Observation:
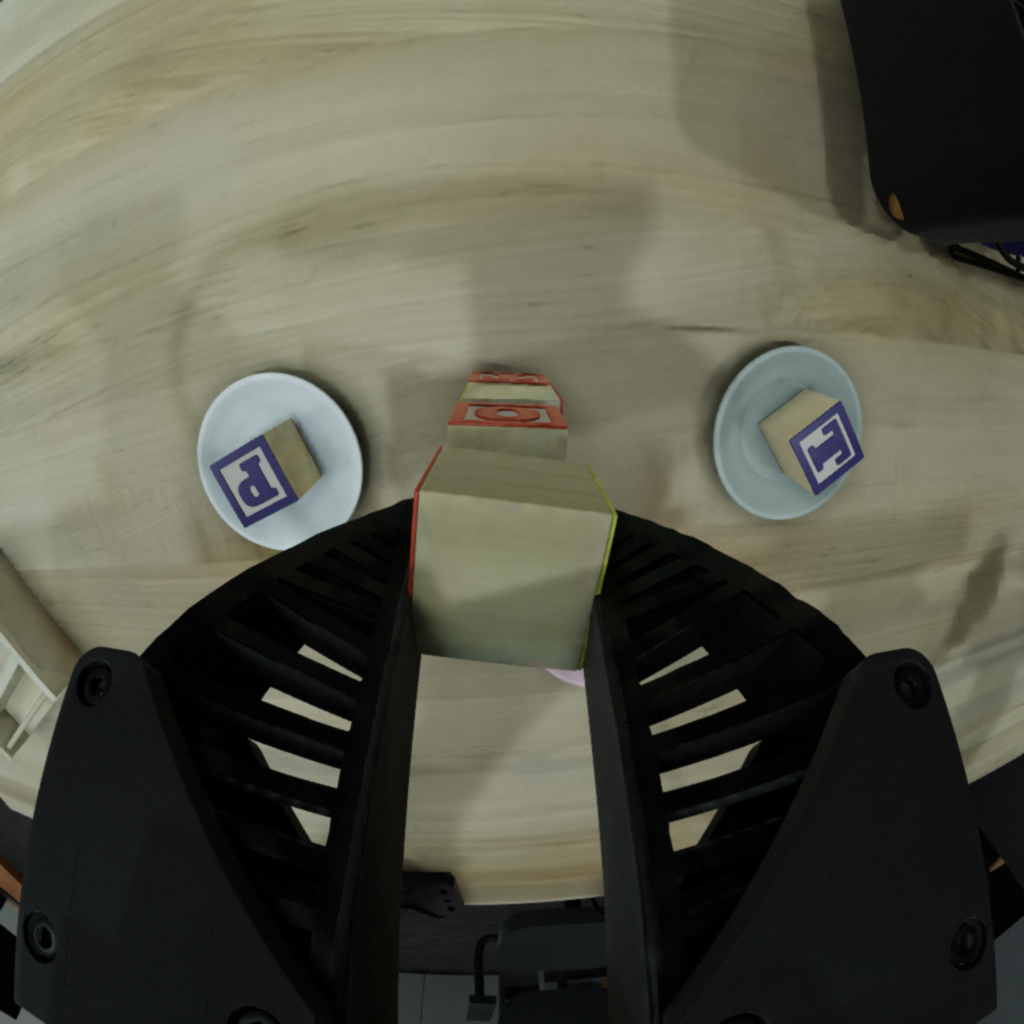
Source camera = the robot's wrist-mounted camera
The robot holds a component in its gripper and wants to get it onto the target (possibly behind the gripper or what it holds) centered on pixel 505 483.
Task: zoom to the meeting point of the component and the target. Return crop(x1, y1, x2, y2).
crop(320, 320, 640, 640)
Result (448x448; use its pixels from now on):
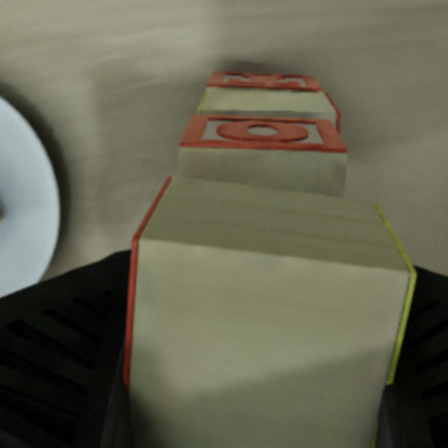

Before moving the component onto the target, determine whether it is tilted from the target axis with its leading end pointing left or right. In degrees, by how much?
1° right

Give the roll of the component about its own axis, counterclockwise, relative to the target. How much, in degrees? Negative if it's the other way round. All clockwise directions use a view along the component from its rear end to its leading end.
-5

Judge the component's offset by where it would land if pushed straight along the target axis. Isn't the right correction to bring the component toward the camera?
Yes

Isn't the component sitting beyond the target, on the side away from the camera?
Yes

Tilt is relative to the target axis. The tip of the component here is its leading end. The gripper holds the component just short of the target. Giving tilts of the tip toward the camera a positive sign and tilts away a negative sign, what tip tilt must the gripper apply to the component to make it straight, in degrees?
+2°

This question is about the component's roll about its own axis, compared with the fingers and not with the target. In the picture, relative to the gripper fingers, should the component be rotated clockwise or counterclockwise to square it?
It should be rotated counterclockwise.

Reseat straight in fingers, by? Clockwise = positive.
-7°
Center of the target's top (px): (259, 228)
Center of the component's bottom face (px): (260, 282)
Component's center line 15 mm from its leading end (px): (259, 325)
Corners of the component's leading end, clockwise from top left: (168, 174), (378, 202), (343, 379), (152, 356)
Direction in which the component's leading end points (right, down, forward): [0.00, -0.35, 0.94]
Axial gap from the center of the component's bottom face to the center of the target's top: 0.0229 m
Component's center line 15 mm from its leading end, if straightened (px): (261, 328)
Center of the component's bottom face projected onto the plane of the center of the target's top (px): (259, 232)
